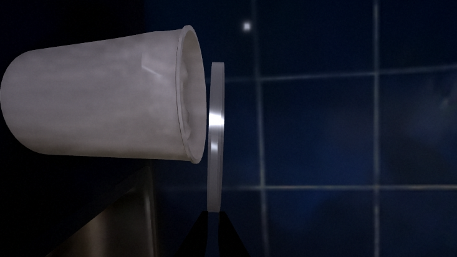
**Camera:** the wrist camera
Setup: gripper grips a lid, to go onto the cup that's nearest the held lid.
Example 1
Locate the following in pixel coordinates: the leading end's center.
[210, 135]

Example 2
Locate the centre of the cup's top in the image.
[196, 96]

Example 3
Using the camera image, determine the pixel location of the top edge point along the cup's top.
[194, 29]

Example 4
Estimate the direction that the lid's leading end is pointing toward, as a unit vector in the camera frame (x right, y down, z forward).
[-1.00, -0.03, -0.01]

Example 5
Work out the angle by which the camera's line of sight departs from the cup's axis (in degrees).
79.5 deg

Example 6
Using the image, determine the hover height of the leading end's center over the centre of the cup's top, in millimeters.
11.5 mm

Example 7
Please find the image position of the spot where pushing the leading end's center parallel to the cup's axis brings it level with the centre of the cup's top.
[196, 136]

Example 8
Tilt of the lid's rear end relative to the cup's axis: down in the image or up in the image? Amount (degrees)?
down, 3.8 deg

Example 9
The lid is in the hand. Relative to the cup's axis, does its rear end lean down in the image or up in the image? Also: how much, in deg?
down, 3.8 deg

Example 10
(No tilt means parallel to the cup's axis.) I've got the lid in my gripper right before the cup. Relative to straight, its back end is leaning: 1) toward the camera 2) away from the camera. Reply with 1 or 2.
2

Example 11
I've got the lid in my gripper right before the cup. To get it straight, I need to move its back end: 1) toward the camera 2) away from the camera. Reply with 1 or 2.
1

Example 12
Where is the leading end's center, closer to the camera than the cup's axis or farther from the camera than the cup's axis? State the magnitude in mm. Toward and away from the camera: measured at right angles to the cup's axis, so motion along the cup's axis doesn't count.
Unclear from this view: somewhere between 12.0 mm closer and 6.0 mm farther. I'd look again from closer, or from another side.
